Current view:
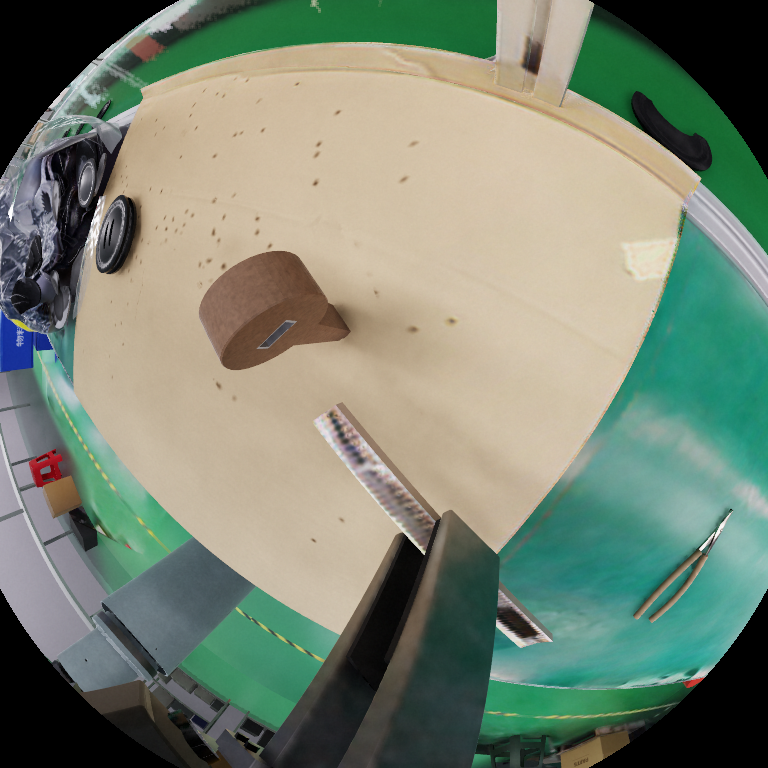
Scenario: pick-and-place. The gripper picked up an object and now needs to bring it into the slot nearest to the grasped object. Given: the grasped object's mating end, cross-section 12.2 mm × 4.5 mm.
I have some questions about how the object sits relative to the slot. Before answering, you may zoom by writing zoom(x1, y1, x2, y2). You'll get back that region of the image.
zoom(200, 280, 480, 560)
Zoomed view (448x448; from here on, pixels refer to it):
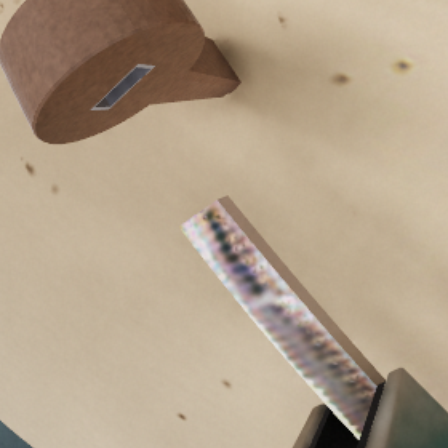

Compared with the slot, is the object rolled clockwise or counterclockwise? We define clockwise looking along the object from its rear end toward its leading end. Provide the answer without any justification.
Counterclockwise

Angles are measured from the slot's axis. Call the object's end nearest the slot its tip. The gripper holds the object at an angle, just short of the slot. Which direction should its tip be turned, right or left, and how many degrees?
Right, 4.1 degrees

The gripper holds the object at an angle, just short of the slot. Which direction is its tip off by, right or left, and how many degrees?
Left, 4.1 degrees

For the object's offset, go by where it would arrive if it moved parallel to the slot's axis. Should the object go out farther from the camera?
No

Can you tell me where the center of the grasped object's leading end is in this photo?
(200, 208)

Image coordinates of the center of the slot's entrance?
(122, 87)

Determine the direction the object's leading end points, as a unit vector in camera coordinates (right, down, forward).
[-0.63, -0.77, 0.09]

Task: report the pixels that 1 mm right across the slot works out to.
4.7

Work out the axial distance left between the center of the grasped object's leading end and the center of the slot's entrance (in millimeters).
30

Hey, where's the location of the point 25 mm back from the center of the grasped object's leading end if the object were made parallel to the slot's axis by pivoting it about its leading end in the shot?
(267, 305)

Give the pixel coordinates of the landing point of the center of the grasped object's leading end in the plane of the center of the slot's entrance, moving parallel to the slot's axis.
(127, 93)
